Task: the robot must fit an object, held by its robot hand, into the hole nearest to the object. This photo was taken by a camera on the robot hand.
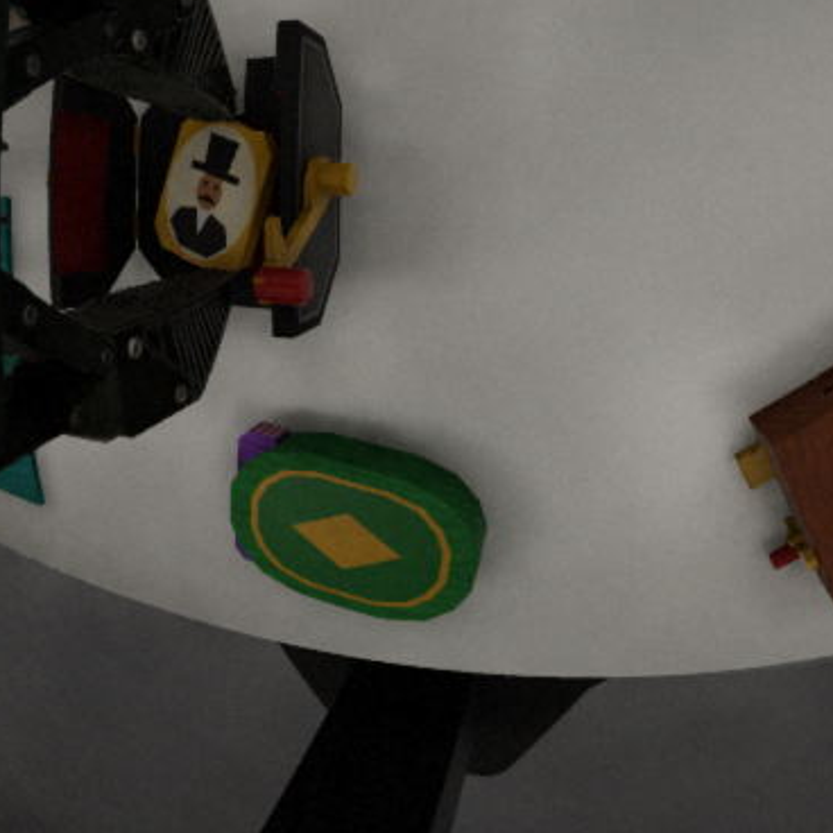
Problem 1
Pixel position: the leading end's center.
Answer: (220, 192)
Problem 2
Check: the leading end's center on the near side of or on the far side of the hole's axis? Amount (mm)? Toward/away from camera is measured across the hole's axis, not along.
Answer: Near side, 2 mm
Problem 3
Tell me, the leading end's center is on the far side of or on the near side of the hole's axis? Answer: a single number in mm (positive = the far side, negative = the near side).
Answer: -2
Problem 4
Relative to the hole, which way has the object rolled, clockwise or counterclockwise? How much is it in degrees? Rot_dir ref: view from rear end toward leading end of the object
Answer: Clockwise, 19.3°
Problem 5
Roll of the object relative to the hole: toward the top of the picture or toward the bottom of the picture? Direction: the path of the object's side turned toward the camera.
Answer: Down
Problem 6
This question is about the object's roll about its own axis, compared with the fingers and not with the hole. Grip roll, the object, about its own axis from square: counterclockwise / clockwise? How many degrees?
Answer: Clockwise, 19.1°
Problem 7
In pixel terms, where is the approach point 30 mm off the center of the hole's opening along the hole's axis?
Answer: (168, 193)
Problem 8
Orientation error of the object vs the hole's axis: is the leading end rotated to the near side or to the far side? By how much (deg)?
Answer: Near side, 1.1°
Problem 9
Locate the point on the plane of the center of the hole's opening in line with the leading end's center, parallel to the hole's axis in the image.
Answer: (225, 193)
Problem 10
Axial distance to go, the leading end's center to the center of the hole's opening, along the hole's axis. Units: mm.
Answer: 4 mm
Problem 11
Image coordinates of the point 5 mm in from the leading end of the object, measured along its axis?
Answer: (212, 192)
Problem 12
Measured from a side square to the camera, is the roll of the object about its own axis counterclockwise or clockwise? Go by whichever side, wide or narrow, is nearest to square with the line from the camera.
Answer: Clockwise
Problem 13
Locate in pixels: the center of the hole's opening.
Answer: (220, 194)
